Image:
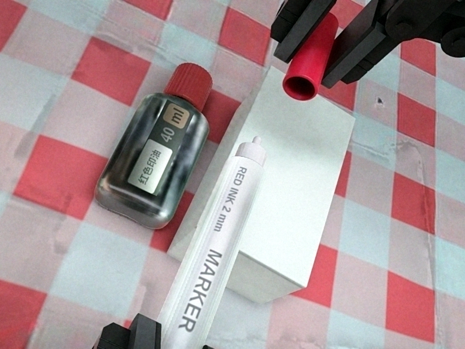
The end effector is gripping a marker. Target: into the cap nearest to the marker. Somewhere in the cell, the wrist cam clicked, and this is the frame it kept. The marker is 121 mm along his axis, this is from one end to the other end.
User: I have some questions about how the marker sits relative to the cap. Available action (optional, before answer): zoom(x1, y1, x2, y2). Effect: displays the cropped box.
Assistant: zoom(140, 10, 390, 260)
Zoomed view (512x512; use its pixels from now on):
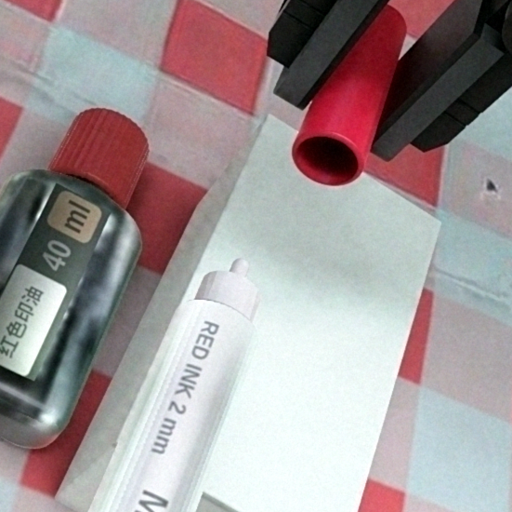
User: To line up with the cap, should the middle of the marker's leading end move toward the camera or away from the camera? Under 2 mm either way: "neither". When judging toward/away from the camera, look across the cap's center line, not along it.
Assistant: neither
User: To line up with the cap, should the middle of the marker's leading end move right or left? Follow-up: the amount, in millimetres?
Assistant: right, 7 mm
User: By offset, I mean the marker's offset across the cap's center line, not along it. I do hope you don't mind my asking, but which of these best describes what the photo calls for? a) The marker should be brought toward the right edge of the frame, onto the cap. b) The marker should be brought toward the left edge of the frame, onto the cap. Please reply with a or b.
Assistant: a
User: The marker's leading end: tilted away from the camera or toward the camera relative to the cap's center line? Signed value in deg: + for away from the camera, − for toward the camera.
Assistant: -1
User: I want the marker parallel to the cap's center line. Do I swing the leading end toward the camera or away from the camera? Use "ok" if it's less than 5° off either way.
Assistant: ok
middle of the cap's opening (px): (326, 160)
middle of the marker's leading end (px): (243, 260)
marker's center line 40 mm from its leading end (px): (163, 457)
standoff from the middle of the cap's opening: 27 mm
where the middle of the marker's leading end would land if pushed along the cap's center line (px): (287, 152)
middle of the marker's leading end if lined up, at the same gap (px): (285, 270)
